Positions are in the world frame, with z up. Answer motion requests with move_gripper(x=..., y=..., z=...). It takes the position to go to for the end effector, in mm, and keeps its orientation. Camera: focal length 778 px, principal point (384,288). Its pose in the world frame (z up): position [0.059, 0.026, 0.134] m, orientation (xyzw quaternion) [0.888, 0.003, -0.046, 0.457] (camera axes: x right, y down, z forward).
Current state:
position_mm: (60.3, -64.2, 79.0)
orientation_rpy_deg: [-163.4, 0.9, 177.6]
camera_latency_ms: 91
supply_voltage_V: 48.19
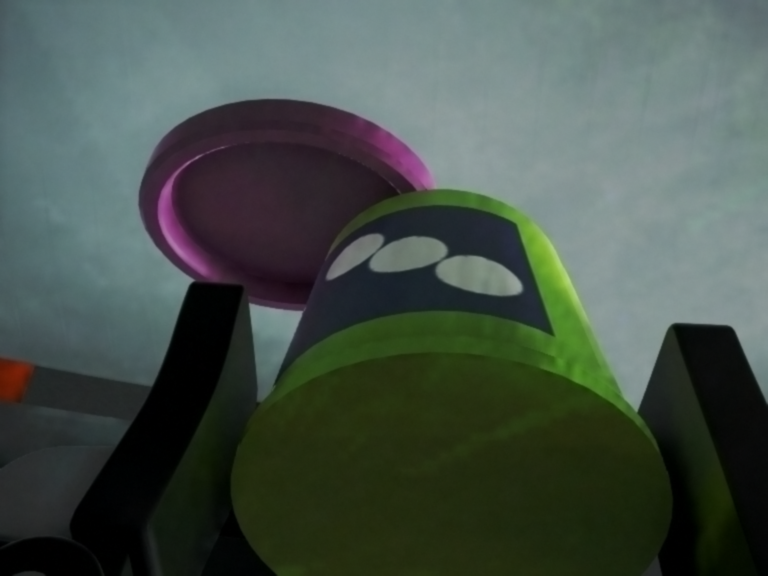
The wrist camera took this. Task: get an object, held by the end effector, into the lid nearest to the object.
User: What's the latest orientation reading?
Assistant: [-163.4, 0.9, 177.6]
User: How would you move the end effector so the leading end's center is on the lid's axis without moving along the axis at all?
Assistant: move_gripper(x=34.4, y=-63.6, z=79.0)
